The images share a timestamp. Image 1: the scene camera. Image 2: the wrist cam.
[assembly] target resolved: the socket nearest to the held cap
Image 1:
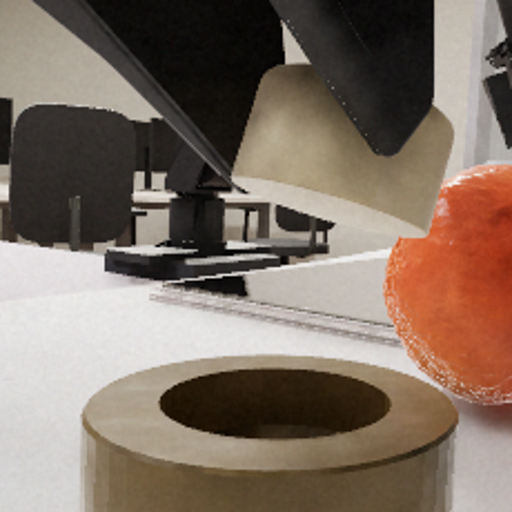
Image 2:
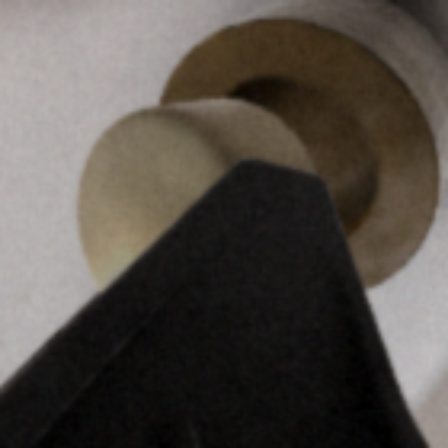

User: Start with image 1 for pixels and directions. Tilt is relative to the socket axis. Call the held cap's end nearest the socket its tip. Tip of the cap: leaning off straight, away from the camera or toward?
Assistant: Toward
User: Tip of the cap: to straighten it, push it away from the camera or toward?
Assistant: Away
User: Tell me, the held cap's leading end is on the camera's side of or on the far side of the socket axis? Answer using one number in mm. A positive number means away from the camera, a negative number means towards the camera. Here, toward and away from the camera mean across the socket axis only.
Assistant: -3.2
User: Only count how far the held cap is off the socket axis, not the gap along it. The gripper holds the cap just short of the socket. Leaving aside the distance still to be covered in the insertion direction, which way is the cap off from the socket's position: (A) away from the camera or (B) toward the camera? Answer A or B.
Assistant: B
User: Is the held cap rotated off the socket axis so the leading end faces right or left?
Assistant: left
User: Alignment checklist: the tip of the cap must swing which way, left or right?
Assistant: right
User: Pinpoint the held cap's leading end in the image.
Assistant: (329, 209)
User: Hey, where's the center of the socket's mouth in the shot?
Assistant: (278, 398)
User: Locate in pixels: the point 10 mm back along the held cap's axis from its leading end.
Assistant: (348, 146)
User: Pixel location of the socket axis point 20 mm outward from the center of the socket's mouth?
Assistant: (284, 269)
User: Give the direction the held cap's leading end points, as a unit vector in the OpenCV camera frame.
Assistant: [-0.27, 0.96, -0.12]
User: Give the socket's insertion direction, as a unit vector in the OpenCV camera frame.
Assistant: [-0.06, 1.00, 0.06]
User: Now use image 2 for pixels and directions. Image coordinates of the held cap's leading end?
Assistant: (231, 201)
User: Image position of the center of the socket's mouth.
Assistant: (283, 165)
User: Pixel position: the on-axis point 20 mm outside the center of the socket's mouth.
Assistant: (242, 213)
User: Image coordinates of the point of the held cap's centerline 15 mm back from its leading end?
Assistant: (165, 224)
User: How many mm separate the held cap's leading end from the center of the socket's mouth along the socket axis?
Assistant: 29.5 mm
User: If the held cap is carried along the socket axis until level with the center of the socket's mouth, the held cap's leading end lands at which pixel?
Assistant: (295, 133)
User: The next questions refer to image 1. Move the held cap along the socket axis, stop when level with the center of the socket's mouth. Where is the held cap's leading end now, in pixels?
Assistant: (319, 405)
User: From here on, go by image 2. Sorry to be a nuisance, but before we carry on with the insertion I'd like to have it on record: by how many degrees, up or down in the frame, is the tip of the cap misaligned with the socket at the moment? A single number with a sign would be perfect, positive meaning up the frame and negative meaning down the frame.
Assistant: -11.5°
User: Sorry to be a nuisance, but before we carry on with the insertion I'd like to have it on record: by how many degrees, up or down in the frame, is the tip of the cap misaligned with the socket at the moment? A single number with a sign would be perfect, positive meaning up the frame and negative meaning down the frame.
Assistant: -11.5°
